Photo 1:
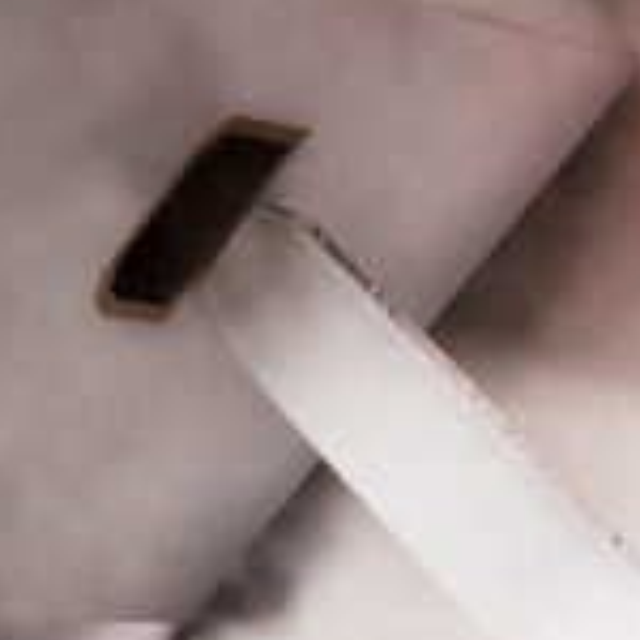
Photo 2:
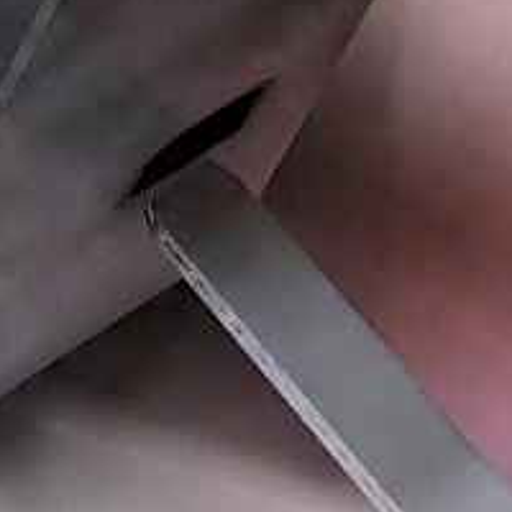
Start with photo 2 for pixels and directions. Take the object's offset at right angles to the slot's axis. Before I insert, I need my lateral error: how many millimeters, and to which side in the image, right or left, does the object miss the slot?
3.1 mm, left

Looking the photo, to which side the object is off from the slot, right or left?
Left

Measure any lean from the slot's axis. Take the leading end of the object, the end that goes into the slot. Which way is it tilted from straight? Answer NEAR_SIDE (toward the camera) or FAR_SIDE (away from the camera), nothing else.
NEAR_SIDE

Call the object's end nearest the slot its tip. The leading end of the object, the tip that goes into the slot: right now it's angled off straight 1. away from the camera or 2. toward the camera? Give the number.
2

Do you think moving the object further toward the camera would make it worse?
No

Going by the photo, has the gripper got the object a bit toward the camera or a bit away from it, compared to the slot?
A bit away from the camera, 2.2 mm.

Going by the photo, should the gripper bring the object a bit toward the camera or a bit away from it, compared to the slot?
A bit toward the camera, 2.2 mm.

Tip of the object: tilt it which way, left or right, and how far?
2° to the left

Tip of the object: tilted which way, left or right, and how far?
2° to the right
